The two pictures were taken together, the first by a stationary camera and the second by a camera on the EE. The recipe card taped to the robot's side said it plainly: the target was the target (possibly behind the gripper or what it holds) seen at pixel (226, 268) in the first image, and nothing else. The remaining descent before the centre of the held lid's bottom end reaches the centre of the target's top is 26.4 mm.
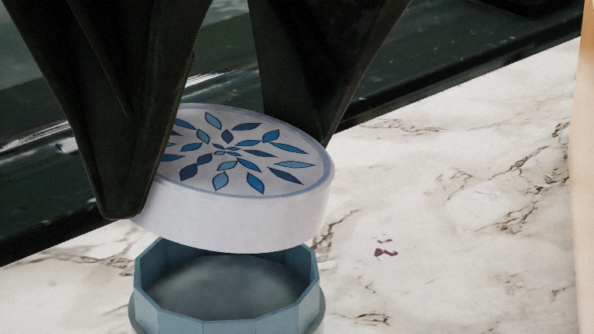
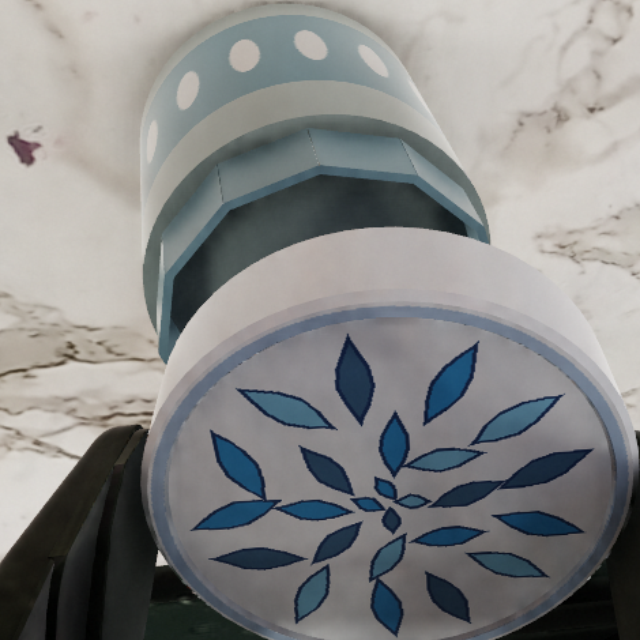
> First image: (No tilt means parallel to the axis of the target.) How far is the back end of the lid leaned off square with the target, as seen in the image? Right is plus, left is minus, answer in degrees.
10.3°

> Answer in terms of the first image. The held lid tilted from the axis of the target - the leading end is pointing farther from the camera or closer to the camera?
closer

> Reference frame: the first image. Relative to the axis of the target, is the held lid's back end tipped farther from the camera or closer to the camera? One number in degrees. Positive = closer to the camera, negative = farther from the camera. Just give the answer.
-2.9

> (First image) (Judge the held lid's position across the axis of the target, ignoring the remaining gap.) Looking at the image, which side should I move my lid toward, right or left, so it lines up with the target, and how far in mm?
Right, 2 mm

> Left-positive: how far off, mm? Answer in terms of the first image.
2 mm

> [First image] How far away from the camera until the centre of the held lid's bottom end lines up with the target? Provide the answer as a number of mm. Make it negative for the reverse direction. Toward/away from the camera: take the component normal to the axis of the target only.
2
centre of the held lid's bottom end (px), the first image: (217, 197)
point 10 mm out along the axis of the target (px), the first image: (225, 240)
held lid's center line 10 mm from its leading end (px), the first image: (222, 166)
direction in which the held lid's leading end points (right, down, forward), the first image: [-0.18, 0.89, 0.42]
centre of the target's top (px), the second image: (333, 325)
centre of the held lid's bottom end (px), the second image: (385, 431)
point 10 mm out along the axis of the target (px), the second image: (344, 363)
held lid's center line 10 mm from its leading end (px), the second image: (388, 478)
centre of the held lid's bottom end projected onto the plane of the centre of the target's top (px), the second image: (351, 322)
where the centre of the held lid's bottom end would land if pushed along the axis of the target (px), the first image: (219, 272)
